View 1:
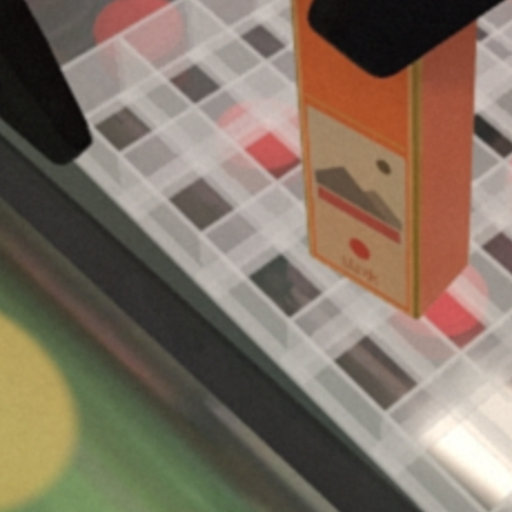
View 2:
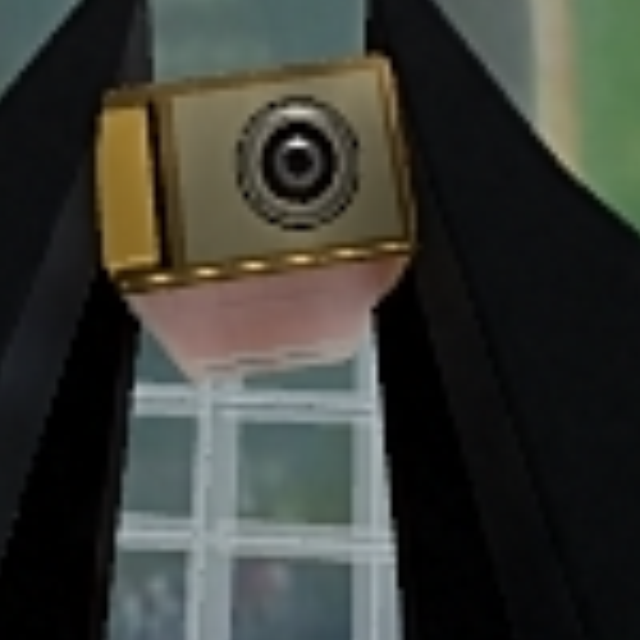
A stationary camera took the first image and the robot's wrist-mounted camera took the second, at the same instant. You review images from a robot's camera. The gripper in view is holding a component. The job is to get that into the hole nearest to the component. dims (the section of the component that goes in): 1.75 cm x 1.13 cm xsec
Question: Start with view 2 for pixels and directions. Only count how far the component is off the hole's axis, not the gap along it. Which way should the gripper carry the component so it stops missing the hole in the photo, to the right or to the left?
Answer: It should carry it to the right.

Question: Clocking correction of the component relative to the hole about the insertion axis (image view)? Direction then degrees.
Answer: CW 9 deg

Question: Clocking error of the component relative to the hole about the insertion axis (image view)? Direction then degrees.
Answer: CCW 9 deg

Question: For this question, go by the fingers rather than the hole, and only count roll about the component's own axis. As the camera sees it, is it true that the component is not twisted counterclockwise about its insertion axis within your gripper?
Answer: No

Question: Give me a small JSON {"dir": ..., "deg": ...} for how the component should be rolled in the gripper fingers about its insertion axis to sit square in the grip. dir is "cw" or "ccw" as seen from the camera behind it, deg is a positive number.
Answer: {"dir": "cw", "deg": 8}

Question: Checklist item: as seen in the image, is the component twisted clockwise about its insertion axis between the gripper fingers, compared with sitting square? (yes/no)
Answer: No

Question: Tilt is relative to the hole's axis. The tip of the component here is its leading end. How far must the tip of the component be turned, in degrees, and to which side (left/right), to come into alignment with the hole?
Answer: 4 degrees, right
